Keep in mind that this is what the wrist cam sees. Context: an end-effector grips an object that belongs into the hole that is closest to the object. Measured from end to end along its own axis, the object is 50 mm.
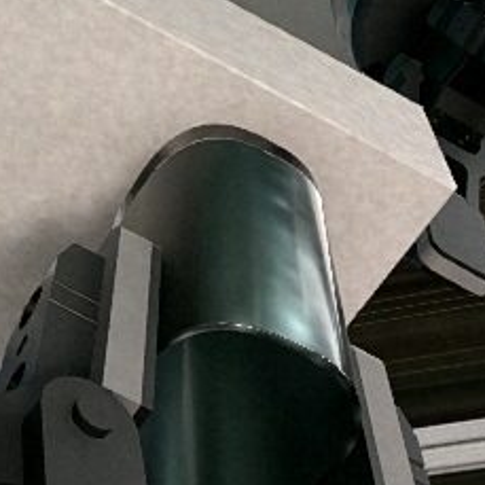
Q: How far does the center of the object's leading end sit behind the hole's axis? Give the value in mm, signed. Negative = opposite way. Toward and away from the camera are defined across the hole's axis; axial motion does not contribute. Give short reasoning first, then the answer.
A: Leading end at (215, 233), hole at (213, 222)
Gap along the axis ≈ 11.4 mm
Pushed straight in, it lands at (214, 199)
Its miss has a component of 22.5 px toward the viewer
Scale that way ≈ 4.8 px/mm
Offset = 22.5 / 4.8 = 4.7 mm
So: -4.7

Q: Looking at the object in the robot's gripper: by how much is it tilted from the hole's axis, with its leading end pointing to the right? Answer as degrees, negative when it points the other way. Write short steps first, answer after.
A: Leading end at (215, 233)
30 mm back along its center line: (217, 346)
If it were straight, that would be at (219, 342)
The difference has a component of 1.8 px to the left
At about 6.85 px/mm, that's 1.8 / 6.85 = 0.3 mm
Its rear end leans asin(0.3 / 30) = 1° that way, so its leading end points to the right
So: 1

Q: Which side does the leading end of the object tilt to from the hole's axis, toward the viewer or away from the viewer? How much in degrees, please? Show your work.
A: If it were straight, the object would be seen about 32° from end-on
It's seen about 33° from end-on
Its rear end leans 33 - 32 = 1° away from the viewer, so its leading end points toward the viewer
So: 1° toward
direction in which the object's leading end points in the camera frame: [0.09, -0.42, 0.90]
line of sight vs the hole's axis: 31°
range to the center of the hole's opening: 20.9 cm
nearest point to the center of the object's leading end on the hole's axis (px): (214, 256)
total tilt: 2°
